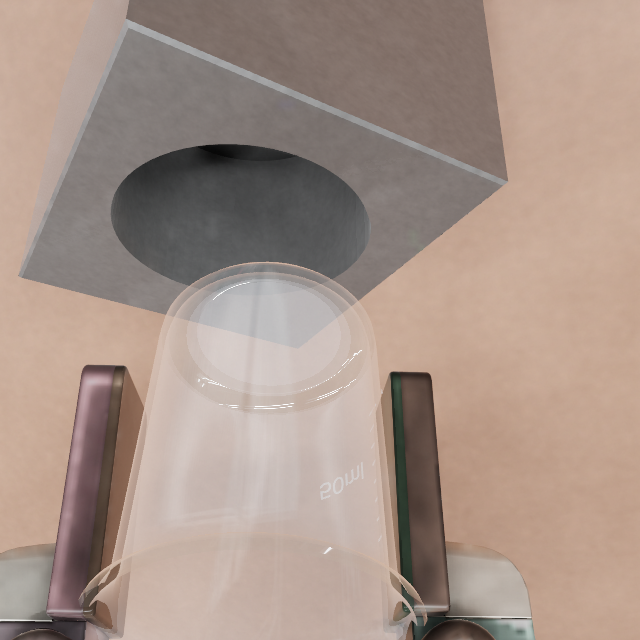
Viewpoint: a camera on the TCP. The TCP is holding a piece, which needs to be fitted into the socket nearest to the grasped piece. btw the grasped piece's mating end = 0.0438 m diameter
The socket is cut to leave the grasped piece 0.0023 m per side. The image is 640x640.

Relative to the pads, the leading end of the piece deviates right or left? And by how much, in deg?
1.4° right

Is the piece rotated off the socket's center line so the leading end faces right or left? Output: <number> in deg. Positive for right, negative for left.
0.9

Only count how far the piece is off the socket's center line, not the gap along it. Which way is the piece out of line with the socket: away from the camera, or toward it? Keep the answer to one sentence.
It is out of line away from the camera.

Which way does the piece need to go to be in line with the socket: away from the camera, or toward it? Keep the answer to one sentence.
It needs to go toward the camera.

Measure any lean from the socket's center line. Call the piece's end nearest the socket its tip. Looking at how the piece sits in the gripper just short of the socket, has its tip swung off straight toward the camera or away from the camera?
Its tip has swung 18.8° away from the camera.

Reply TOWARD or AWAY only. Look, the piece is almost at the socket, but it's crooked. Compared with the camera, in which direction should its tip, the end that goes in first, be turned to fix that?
TOWARD
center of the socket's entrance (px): (242, 231)
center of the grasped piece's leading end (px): (269, 335)
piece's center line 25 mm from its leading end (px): (264, 430)
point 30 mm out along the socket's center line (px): (232, 376)
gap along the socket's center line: 11.4 mm
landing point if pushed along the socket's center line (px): (271, 288)
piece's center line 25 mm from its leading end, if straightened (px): (264, 452)
